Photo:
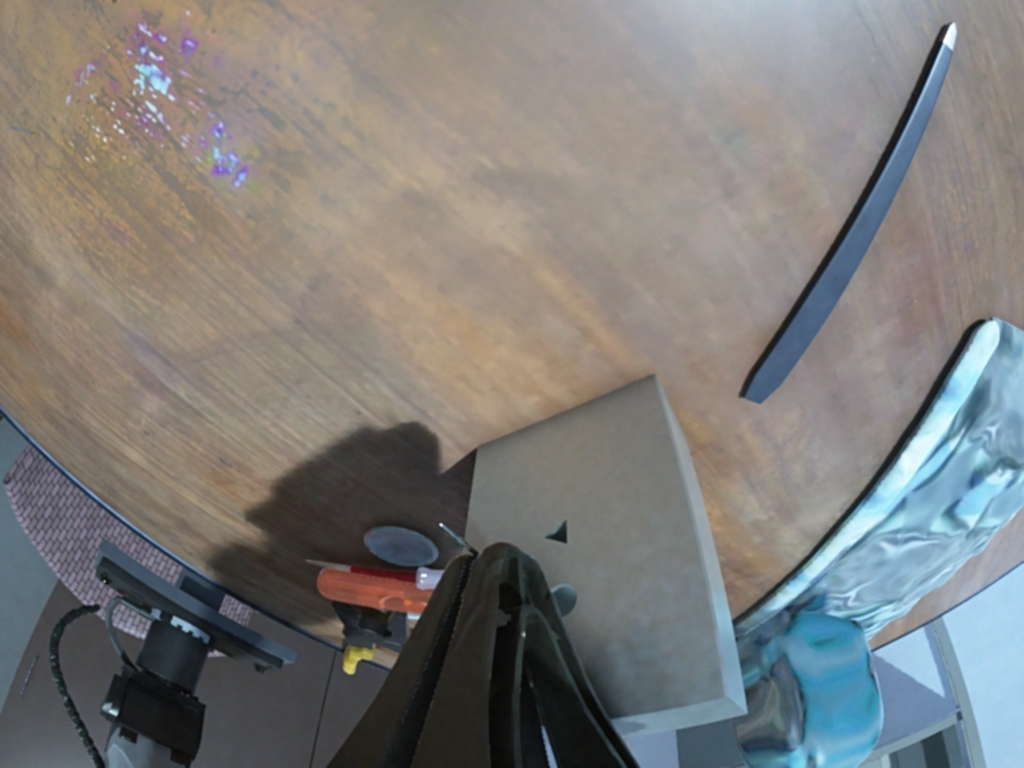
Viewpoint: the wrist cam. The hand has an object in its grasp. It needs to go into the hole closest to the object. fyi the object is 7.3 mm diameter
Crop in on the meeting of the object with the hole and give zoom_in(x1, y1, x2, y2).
zoom_in(400, 480, 610, 690)
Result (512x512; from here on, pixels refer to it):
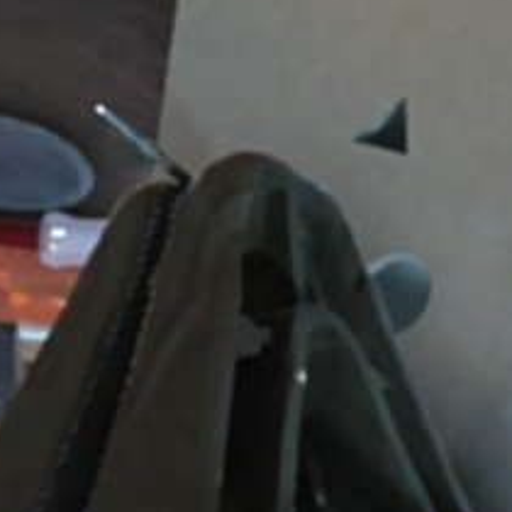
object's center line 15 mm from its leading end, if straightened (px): x=180, y=177
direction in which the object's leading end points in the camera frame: [0.58, 0.70, 0.41]

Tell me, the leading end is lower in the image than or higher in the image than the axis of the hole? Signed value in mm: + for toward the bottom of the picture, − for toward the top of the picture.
3

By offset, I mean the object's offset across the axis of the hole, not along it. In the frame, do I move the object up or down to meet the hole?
up
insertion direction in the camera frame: [0.53, 0.68, 0.51]
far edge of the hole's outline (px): x=360, y=273

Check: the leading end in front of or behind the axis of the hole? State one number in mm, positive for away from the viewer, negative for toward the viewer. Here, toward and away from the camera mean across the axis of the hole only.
-4

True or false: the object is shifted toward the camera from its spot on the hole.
True

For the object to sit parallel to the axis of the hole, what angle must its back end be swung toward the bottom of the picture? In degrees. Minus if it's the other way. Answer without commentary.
0

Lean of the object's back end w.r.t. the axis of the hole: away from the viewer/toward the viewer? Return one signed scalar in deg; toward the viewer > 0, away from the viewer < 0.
-7

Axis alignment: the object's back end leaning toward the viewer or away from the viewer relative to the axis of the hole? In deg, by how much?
7° away
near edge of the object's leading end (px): x=306, y=275
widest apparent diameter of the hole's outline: 91 px
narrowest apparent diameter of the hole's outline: 73 px
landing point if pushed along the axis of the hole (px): x=399, y=340
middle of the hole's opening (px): x=389, y=294
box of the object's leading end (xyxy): [248, 219, 319, 294]
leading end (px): x=283, y=256
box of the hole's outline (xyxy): [348, 253, 431, 336]
